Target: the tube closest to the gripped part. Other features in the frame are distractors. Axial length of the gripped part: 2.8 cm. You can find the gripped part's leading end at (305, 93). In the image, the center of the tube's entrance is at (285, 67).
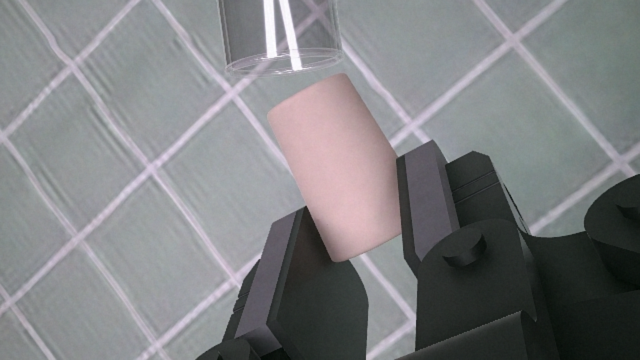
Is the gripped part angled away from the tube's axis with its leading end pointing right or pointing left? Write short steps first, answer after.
Leading end at (305, 93)
20 mm back along its center line: (360, 196)
If it were straight, that would be at (320, 209)
The difference has a component of 41.0 px right
At about 5.86 px/mm, that's 41.0 / 5.86 = 7.0 mm
Its tail end leans asin(7.0 / 20) = 20° that way, so its leading end points left
=> left

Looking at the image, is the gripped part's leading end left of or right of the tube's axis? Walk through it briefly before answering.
Leading end at (305, 93), tube at (285, 67)
Gap along the axis ≈ 4.1 mm
Pushed straight in, it lands at (301, 69)
Its miss has a component of 16.1 px right
Scale that way ≈ 5.98 px/mm
Offset = 16.1 / 5.98 = 2.7 mm
=> right

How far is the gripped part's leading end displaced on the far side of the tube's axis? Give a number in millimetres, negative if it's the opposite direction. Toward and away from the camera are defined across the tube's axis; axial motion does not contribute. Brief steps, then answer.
Leading end at (305, 93), tube at (285, 67)
Gap along the axis ≈ 4.1 mm
Pushed straight in, it lands at (301, 69)
Its miss has a component of 3.6 px farther from the camera
Scale that way ≈ 0.84 px/mm
Offset = 3.6 / 0.84 = 4.3 mm
=> 4.3

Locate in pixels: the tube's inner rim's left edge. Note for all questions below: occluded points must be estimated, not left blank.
(233, 74)

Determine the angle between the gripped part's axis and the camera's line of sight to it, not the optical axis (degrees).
84 degrees

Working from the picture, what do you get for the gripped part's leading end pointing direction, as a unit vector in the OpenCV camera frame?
[-0.47, -0.88, -0.01]

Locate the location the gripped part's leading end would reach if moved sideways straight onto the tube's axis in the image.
(288, 92)
